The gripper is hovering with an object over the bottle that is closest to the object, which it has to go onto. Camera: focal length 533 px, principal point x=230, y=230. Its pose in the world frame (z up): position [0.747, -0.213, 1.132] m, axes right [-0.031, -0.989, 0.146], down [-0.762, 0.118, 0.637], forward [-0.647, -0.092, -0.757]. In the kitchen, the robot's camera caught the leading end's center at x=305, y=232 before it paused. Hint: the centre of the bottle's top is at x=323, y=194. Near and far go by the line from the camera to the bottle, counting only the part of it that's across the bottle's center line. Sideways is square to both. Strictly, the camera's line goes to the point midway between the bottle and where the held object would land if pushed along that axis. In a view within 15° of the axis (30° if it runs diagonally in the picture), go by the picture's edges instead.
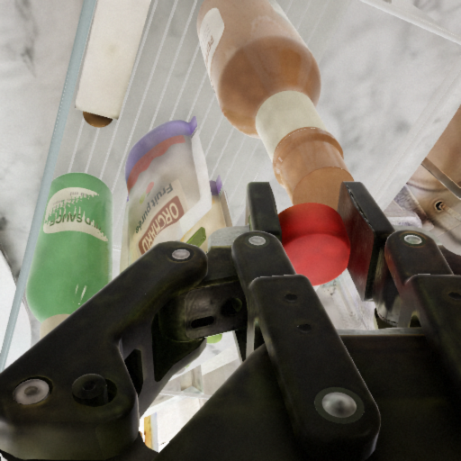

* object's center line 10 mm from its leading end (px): x=309, y=255
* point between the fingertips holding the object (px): x=300, y=209
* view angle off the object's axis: 45°
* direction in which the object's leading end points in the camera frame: [-0.03, -0.69, 0.72]
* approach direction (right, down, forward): [-0.15, -0.64, 0.76]
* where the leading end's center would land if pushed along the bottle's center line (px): x=291, y=197
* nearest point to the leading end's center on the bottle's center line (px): x=340, y=229
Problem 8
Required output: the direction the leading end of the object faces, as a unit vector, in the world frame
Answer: [0.06, -0.12, -0.99]
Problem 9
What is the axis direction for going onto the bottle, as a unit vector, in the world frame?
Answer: [0.00, 0.00, -1.00]
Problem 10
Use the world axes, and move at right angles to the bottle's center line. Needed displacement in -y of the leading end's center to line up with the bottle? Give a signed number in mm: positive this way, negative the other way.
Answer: 11.5
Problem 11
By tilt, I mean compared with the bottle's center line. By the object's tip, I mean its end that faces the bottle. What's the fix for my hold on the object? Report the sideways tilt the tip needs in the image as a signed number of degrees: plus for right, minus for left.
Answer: -8°
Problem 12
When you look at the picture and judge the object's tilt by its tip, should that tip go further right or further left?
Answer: The tip should go further left.
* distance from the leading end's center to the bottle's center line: 11.5 mm
